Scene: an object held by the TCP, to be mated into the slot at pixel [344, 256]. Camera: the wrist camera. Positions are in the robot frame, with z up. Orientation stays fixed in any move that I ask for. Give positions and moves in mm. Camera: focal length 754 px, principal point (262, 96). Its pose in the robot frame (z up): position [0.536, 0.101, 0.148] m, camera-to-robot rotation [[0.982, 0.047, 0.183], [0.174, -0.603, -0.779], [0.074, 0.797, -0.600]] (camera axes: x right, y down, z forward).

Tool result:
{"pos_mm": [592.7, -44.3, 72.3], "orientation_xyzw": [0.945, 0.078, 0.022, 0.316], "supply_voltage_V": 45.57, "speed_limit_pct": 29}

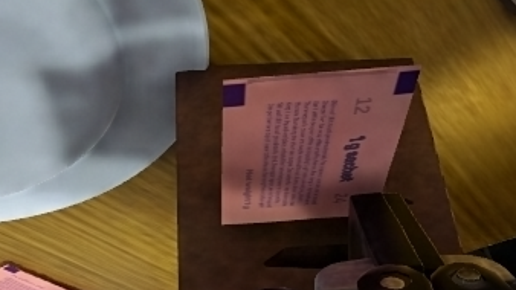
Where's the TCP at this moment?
[592.7, -44.3, 72.3]
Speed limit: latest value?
29%
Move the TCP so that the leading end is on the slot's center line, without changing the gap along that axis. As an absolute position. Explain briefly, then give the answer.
Now at [592.7, -44.3, 72.3]
Move by [11.1, 1.5, 4.9]
x: 592.7 + 11.1 = 603.8
y: -44.3 + 1.5 = -42.8
z: 72.3 + 4.9 = 77.2
So: [603.8, -42.8, 77.2]
